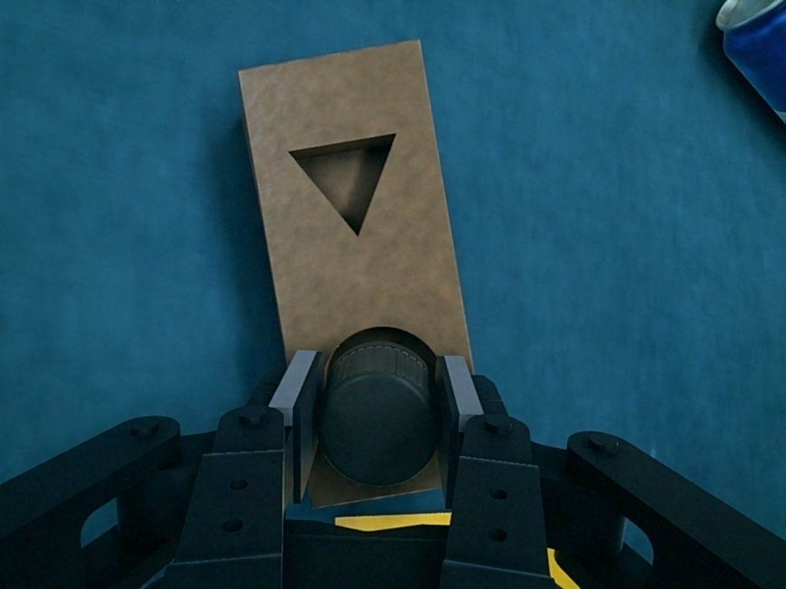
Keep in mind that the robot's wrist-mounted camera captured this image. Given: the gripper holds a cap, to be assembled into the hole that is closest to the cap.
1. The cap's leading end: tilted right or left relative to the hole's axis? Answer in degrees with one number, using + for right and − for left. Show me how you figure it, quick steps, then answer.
Leading end at (381, 395)
10 mm back along its center line: (379, 413)
If it were straight, that would be at (380, 403)
The difference has a component of 0.5 px left
At about 4.05 px/mm, that's 0.5 / 4.05 = 0.1 mm
Its rear end leans asin(0.1 / 10) = 1° that way, so its leading end points right
So: 1
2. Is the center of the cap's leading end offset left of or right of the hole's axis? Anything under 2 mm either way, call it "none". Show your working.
Leading end at (381, 395), hole at (383, 392)
Gap along the axis ≈ 5.9 mm
Pushed straight in, it lands at (381, 391)
Its miss has a component of 2.0 px left
Scale that way ≈ 3.66 px/mm
Offset = 2.0 / 3.66 = 0.5 mm
So: none
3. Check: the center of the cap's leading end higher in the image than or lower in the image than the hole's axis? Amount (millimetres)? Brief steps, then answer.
Leading end at (381, 395), hole at (383, 392)
Gap along the axis ≈ 5.9 mm
Pushed straight in, it lands at (381, 391)
Its miss has a component of 0.7 px up in the image
Scale that way ≈ 3.64 px/mm
Offset = 0.7 / 3.64 = 0.2 mm
So: higher, 0.2 mm
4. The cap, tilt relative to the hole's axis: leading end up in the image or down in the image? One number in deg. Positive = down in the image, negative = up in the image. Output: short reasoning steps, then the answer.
Leading end at (381, 395)
10 mm back along its center line: (379, 413)
If it were straight, that would be at (380, 403)
The difference has a component of 10.0 px down in the image
At about 4.03 px/mm, that's 10.0 / 4.03 = 2.5 mm
Its rear end leans asin(2.5 / 10) = 14° that way, so its leading end points up in the image
So: -14
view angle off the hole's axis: 11°
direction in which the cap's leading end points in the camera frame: [0.02, -0.27, 0.96]
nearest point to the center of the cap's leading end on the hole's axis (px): (383, 396)
